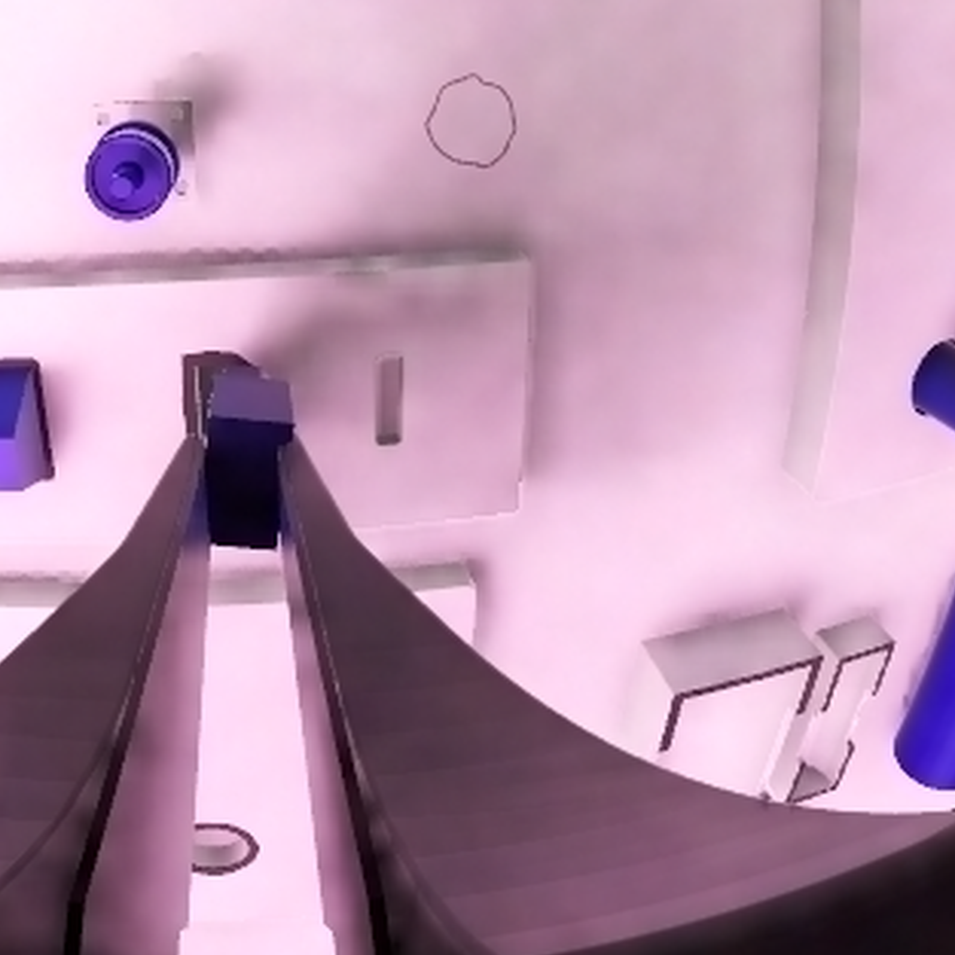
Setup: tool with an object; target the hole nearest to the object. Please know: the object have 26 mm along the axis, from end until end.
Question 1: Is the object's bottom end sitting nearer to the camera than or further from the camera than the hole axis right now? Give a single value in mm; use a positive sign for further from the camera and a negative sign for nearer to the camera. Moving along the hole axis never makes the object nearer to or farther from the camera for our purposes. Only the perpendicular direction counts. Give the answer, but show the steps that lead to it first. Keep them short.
Leading end at (244, 411), hole at (225, 414)
Gap along the axis ≈ 3.6 mm
Pushed straight in, it lands at (243, 402)
Its miss has a component of 10.9 px nearer to the camera
Scale that way ≈ 5.26 px/mm
Offset = 10.9 / 5.26 = 2.1 mm
Final answer: -2.1
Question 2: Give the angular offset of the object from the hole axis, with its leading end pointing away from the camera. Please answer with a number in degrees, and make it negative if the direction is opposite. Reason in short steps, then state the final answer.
Leading end at (244, 411)
20 mm back along its center line: (244, 465)
If it were straight, that would be at (246, 467)
The difference has a component of 1.7 px nearer to the camera
At about 5.9 px/mm, that's 1.7 / 5.9 = 0.3 mm
Its rear end leans asin(0.3 / 20) = 1° that way, so its leading end points further from the camera
Final answer: 1
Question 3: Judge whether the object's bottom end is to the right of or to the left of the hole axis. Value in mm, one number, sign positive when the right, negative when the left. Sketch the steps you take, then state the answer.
Leading end at (244, 411), hole at (225, 414)
Gap along the axis ≈ 3.6 mm
Pushed straight in, it lands at (243, 402)
Its miss has a component of 18.6 px to the right
Scale that way ≈ 5.83 px/mm
Offset = 18.6 / 5.83 = 3.2 mm
Final answer: 3.2
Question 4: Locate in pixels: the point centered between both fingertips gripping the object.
(236, 448)
